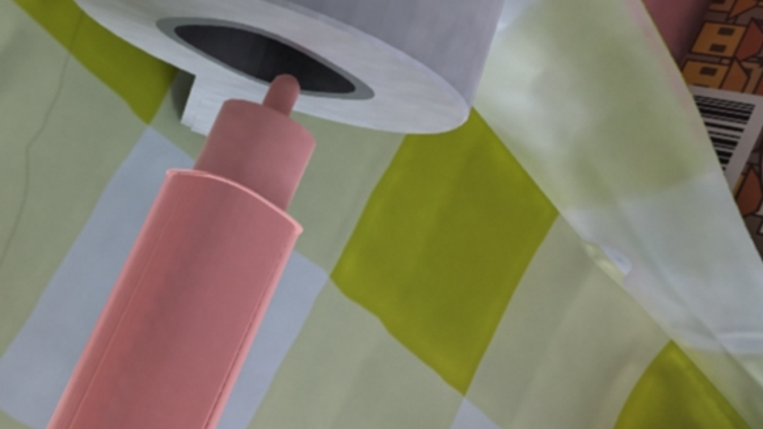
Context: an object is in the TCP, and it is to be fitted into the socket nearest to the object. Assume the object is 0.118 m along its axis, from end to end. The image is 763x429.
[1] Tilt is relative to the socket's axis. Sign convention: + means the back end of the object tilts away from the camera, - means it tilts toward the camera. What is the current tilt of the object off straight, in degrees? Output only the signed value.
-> -8

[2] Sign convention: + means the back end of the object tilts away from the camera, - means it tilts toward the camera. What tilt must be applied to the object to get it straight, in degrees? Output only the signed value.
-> +8

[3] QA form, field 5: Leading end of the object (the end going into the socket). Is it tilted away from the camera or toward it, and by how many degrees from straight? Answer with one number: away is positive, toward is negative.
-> 8°

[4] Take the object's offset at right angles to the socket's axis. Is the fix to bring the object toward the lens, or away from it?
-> Away from the lens, 2 mm.

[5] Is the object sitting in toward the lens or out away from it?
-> in

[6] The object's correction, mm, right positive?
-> -3 mm

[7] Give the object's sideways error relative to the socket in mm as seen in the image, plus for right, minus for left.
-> +3 mm

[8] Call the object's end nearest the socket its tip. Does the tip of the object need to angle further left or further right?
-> Further left
